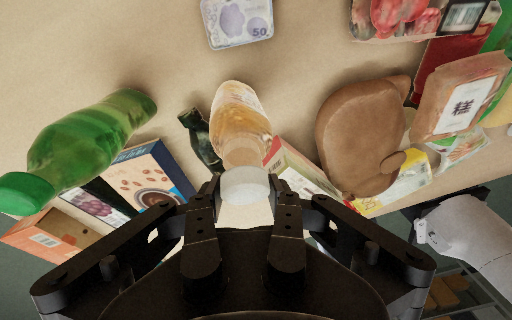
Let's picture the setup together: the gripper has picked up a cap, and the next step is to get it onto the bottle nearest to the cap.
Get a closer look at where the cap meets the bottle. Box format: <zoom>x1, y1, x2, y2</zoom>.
<zoom>200, 120, 300, 220</zoom>
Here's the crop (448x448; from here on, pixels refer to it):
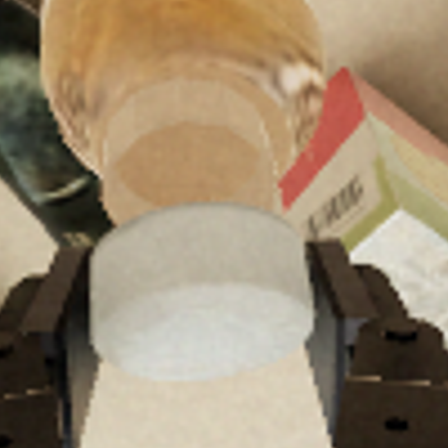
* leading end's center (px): (197, 256)
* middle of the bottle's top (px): (190, 190)
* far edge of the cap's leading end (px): (200, 302)
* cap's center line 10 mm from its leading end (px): (202, 305)
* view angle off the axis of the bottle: 36 degrees
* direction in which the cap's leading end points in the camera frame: [-0.12, -0.83, 0.55]
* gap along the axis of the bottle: 9.0 mm
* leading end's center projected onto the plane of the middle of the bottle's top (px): (195, 225)
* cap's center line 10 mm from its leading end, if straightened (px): (200, 293)

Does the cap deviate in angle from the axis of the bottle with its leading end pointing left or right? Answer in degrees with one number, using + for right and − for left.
-1

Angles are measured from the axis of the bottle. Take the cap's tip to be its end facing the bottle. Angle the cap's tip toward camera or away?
away

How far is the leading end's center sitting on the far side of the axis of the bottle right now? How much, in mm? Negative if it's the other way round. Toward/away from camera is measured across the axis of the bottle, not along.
8.5
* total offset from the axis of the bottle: 8.5 mm
